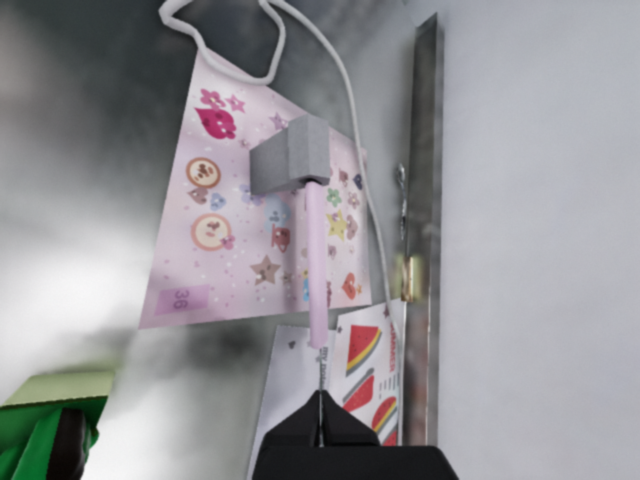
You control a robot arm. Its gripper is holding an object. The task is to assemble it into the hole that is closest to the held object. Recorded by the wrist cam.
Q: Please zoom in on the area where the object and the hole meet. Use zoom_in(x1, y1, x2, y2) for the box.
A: zoom_in(240, 150, 360, 270)
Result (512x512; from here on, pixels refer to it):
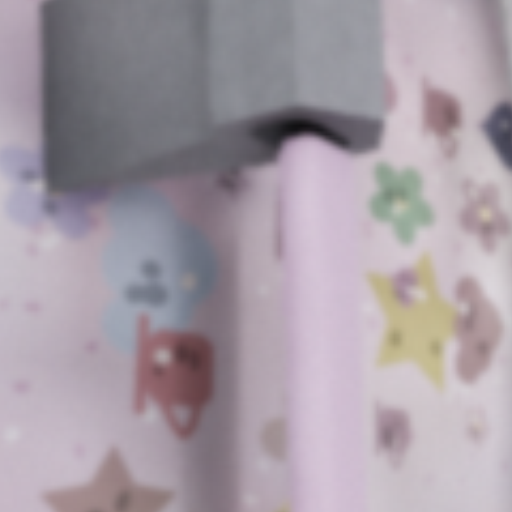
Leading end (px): [317, 142]
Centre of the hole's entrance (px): [301, 138]
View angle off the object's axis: 72 deg
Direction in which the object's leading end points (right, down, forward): [-0.03, -1.00, 0.03]
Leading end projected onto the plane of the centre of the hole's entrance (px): [317, 132]
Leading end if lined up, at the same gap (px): [301, 148]

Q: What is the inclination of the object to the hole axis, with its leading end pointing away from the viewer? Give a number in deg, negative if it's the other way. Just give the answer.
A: 0

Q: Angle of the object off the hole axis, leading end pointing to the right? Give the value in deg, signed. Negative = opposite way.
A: +1
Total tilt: 1 deg
